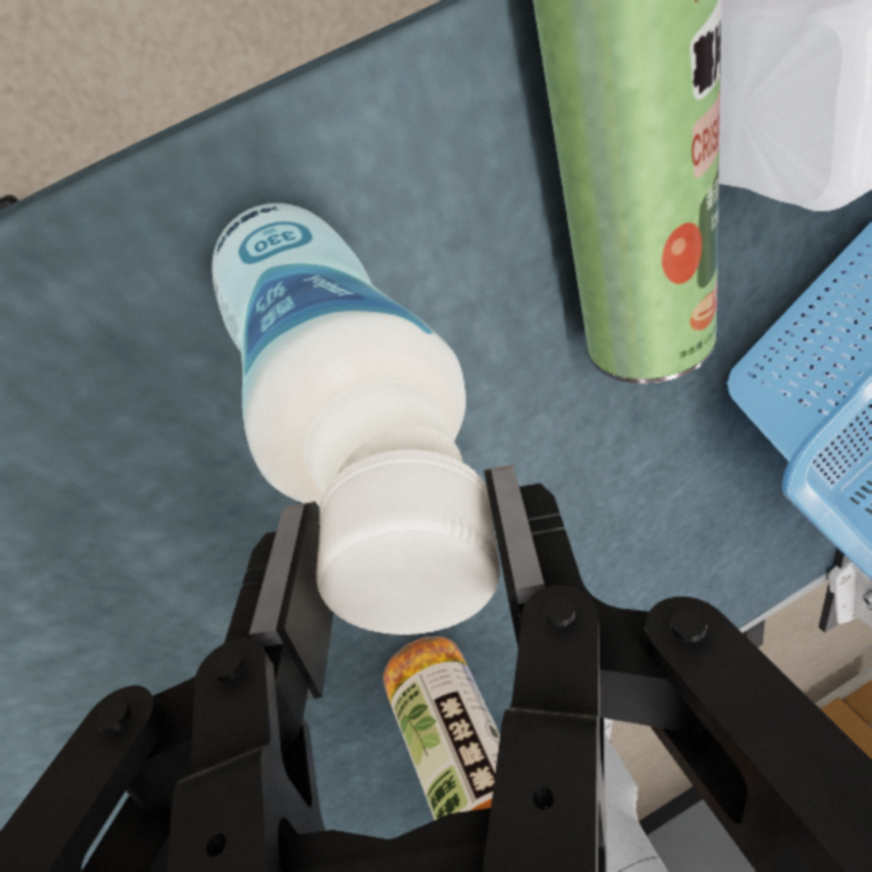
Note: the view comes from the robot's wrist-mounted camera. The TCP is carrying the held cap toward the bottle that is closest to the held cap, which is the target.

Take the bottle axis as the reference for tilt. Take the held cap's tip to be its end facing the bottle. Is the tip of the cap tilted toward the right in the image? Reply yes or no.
yes
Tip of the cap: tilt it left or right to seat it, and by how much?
Left by 19°
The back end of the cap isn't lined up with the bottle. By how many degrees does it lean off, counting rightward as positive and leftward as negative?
-19°
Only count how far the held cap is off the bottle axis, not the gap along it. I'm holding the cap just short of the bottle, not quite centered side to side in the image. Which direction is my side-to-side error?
Leftward.
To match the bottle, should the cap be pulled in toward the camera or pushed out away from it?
Pushed out
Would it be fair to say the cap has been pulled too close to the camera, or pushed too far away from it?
pulled
